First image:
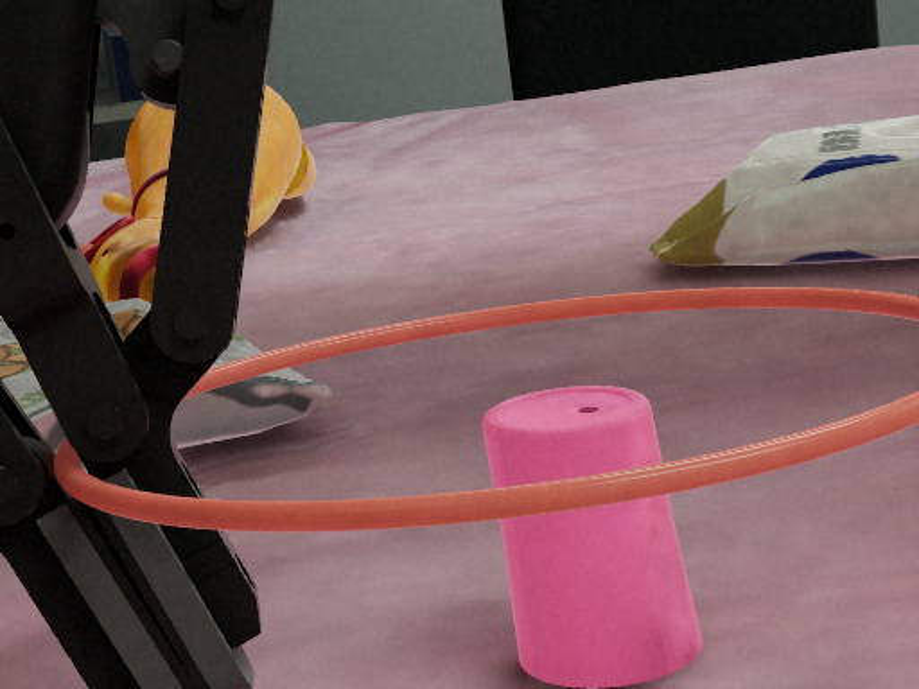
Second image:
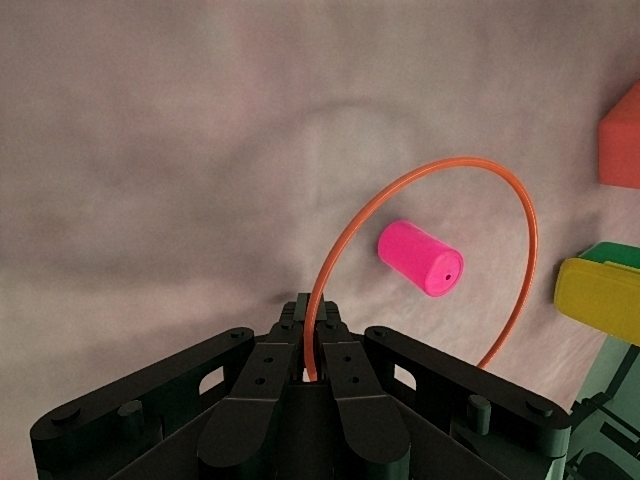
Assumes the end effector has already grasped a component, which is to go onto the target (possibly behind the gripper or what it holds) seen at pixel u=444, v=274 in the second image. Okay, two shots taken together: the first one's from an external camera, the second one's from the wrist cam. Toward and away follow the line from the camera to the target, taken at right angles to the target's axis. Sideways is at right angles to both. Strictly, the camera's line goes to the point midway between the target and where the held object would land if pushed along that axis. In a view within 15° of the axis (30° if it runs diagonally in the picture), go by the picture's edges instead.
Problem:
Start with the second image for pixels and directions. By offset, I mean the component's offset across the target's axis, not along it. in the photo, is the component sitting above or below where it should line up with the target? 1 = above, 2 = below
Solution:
2
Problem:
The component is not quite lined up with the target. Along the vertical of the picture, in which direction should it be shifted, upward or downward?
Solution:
Upward
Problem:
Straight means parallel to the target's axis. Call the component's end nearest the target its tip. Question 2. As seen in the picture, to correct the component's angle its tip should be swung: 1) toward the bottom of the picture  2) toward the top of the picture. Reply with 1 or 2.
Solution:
2
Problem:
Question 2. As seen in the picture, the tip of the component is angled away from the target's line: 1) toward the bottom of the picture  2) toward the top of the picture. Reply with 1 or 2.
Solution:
1
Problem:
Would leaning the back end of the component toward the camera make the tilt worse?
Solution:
Yes
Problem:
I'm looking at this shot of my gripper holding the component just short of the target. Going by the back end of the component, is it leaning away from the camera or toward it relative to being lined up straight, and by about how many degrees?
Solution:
Toward the camera, 2°
